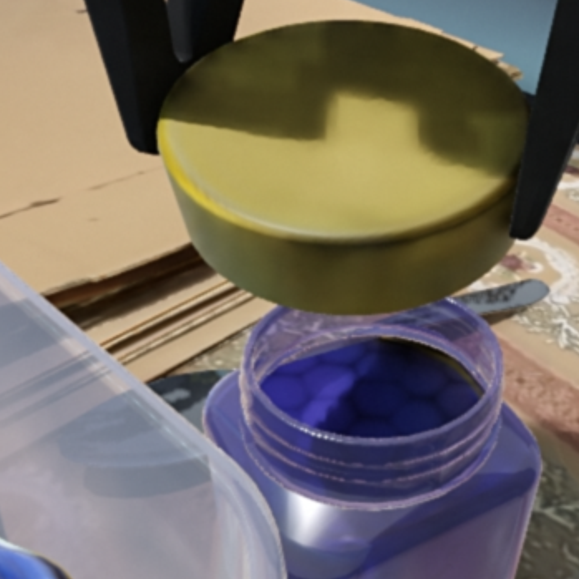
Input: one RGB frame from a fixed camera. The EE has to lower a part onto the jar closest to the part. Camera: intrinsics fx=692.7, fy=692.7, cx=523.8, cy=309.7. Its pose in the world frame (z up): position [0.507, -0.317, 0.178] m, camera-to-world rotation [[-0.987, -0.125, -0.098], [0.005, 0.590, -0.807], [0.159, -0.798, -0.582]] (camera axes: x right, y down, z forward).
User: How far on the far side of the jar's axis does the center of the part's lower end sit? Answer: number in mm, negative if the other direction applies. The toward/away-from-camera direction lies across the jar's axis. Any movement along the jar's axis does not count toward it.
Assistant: 0
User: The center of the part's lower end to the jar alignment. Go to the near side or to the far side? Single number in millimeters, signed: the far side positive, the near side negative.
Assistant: 0
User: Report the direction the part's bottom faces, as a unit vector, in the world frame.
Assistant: [-0.04, -0.25, -0.97]
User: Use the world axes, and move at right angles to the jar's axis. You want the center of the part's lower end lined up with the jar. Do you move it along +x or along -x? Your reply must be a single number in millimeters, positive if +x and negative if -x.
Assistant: -4
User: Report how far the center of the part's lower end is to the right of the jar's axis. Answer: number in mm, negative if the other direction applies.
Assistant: -4
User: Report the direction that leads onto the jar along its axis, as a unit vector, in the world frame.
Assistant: [0.00, 0.00, -1.00]
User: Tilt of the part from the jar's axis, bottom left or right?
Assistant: right
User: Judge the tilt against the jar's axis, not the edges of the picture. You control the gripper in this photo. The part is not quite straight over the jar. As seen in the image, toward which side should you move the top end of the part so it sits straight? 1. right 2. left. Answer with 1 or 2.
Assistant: 1
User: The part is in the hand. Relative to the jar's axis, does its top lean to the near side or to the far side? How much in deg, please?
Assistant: 14° to the near side
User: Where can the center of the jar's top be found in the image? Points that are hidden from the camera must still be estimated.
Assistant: [378, 349]
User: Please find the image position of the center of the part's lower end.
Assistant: [361, 187]
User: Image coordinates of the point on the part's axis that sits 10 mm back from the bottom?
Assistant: [358, 140]
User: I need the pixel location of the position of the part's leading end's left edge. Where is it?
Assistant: [185, 184]
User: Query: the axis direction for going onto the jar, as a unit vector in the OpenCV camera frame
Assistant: [-0.16, 0.80, 0.58]
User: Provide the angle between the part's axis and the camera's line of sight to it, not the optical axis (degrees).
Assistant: 49
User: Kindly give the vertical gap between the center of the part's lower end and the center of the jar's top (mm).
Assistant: 37
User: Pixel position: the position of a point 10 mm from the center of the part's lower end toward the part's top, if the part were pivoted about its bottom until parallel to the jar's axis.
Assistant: [363, 132]
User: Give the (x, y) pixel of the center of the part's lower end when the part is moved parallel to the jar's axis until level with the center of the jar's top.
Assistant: [357, 349]
